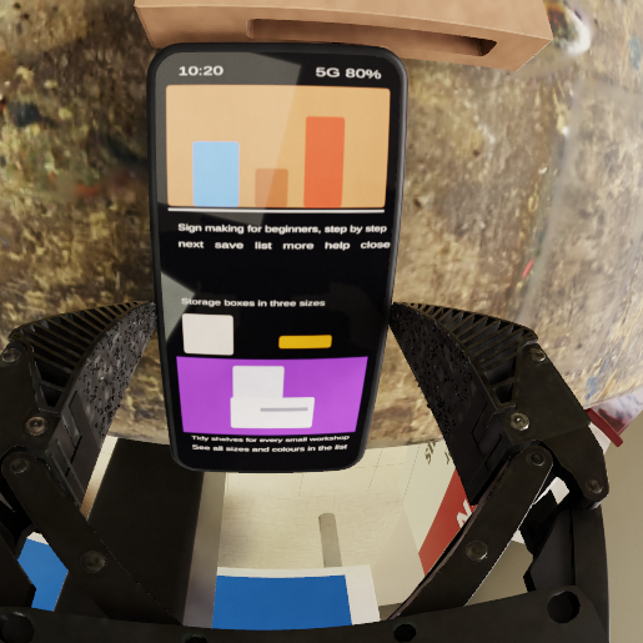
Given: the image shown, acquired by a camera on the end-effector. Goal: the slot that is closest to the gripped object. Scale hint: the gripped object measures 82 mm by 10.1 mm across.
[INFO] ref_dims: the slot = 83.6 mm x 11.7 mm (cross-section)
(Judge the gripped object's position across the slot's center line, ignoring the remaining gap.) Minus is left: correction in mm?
31.3 mm
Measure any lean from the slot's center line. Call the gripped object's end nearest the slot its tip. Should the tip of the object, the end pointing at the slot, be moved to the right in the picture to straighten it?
No
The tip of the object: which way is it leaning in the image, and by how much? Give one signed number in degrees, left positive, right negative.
-3°
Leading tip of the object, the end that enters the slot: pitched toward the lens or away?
Toward the lens
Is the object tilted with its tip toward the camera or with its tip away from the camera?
It's tilted 23° with its tip toward the camera.
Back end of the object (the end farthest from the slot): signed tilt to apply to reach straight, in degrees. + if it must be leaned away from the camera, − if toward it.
-23°
